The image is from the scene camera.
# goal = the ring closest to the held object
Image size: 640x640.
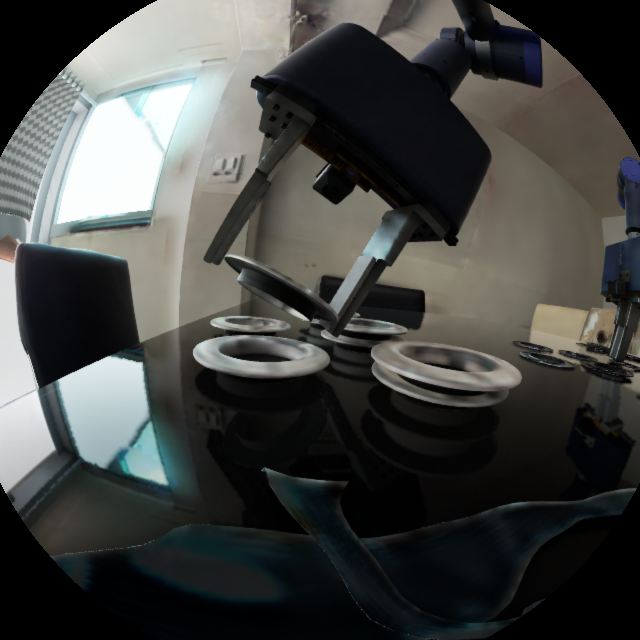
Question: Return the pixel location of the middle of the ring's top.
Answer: [261, 347]
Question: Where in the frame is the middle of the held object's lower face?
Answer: [273, 301]
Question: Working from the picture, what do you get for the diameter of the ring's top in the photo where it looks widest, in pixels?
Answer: 132 px
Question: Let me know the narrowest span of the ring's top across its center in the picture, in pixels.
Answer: 35 px
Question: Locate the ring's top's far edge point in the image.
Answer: [263, 334]
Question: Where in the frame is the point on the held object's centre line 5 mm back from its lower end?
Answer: [278, 293]
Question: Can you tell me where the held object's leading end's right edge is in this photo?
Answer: [310, 322]
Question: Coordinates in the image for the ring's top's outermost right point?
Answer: [326, 350]
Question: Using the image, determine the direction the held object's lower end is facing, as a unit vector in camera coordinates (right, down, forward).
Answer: [-0.47, 0.88, -0.11]
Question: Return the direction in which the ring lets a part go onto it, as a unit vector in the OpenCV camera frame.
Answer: [-0.09, 0.99, 0.12]
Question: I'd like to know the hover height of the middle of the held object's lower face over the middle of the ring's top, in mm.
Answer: 21.6 mm
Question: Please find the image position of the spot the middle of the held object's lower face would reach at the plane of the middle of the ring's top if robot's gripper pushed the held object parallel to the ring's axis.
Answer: [270, 343]
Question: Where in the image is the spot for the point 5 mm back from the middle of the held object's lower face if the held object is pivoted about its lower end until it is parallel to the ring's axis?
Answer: [274, 292]
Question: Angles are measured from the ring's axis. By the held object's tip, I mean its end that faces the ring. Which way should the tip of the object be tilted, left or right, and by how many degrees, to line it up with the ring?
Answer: Right, 25 degrees
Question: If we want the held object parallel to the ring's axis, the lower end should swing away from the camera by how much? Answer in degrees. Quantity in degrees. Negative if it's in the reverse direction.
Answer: 9
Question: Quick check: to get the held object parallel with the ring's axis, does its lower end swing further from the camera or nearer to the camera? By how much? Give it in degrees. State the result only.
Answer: Further, 9 degrees
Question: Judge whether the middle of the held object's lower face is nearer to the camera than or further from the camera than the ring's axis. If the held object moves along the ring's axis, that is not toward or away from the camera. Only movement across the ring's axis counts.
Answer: Further
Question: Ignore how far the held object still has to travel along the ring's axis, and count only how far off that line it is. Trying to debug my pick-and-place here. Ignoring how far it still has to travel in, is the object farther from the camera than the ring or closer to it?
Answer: Farther
